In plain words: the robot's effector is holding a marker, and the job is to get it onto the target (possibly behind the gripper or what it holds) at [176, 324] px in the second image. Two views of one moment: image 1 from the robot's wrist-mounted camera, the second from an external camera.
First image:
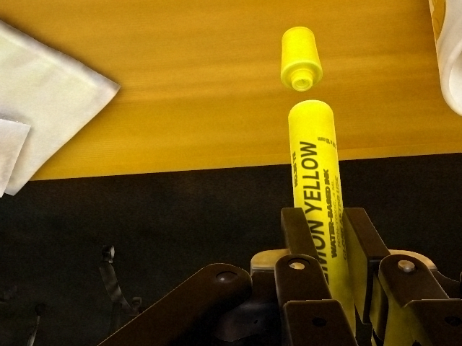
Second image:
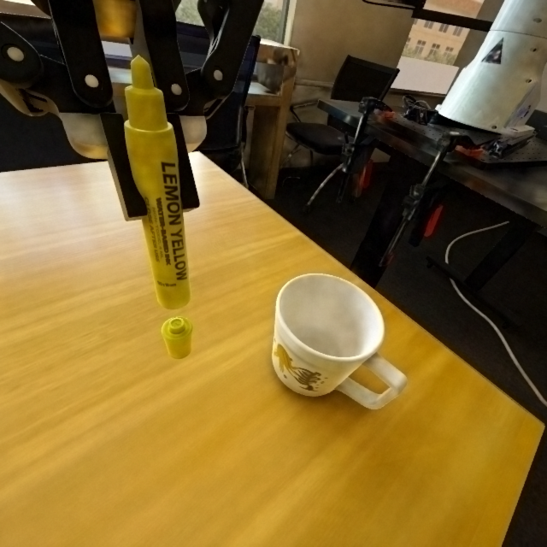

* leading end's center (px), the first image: (310, 113)
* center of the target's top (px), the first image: (302, 81)
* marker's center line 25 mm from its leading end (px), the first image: (314, 163)
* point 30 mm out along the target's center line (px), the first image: (307, 135)
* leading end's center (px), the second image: (174, 298)
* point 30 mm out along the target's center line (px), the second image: (172, 291)
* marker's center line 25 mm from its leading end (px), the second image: (170, 266)
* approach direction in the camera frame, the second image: [-0.16, 0.72, 0.67]
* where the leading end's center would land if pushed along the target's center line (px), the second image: (177, 320)
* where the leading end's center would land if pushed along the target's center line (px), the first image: (306, 77)
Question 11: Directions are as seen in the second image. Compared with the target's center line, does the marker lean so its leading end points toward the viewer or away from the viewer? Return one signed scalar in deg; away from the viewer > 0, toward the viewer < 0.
+0.2
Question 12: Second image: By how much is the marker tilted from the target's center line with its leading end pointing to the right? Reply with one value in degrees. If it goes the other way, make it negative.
+0.5
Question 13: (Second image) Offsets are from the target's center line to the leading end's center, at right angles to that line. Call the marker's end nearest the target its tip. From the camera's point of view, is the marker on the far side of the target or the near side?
The far side
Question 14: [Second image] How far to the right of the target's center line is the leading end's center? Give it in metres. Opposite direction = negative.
+0.001
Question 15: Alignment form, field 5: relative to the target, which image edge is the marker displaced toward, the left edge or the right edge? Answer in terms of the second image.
Right edge
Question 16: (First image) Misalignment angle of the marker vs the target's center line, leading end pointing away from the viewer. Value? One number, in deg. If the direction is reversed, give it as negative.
0.0
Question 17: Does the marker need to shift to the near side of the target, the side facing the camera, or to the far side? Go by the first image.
far
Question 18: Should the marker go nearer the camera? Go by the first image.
No
